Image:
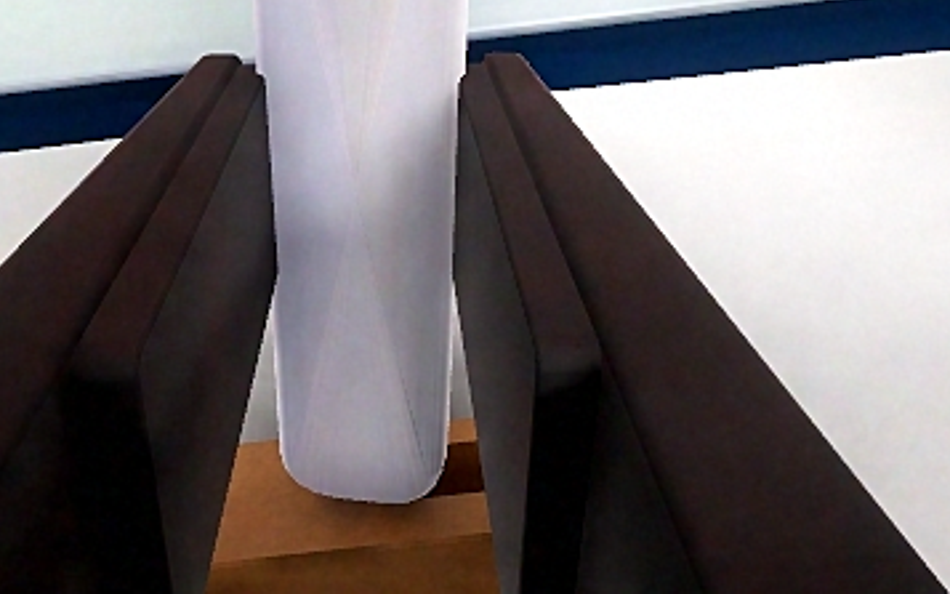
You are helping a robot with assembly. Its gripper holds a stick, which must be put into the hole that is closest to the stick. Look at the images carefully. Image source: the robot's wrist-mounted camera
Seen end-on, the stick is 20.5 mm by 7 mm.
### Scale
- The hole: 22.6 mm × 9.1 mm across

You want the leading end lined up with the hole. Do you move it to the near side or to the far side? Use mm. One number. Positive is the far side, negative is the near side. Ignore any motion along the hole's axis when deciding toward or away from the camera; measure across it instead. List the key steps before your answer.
Leading end at (363, 483), hole at (480, 464)
Gap along the axis ≈ 1.1 mm
Pushed straight in, it lands at (364, 491)
Its miss has a component of 8.9 px to the near side
Scale that way ≈ 5.82 px/mm
Offset = 8.9 / 5.82 = 1.5 mm
Answer: 1.5

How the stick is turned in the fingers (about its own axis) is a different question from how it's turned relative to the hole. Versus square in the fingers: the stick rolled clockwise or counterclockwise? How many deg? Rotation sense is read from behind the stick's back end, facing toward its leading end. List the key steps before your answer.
Across its leading end, its midline runs from (306, 477) to (422, 490)
Square in the fingers, that would run from (305, 485) to (422, 482)
So it's rolled about 8° clockwise
Answer: 8° clockwise

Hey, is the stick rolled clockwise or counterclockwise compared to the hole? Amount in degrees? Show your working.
Across its leading end, its midline runs from (306, 477) to (422, 490)
Matched to the hole, that would run from (305, 484) to (422, 483)
So it's rolled about 7° clockwise
Answer: 7° clockwise

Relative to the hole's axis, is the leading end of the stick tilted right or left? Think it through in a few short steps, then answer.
Leading end at (363, 483)
50 mm back along its center line: (360, 120)
If it were straight, that would be at (310, 95)
The difference has a component of 52.6 px right
At about 9.27 px/mm, that's 52.6 / 9.27 = 5.7 mm
Its back end leans asin(5.7 / 50) = 7° that way, so its leading end points left
Answer: left

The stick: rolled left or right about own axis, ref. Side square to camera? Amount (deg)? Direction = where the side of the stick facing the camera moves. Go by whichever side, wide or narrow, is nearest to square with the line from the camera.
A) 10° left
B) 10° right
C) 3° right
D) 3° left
A

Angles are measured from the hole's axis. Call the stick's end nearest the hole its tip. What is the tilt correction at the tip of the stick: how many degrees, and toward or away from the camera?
12° toward the camera

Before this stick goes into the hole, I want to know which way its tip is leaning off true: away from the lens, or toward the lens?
Away from the lens

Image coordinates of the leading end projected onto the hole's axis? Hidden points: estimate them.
(479, 456)
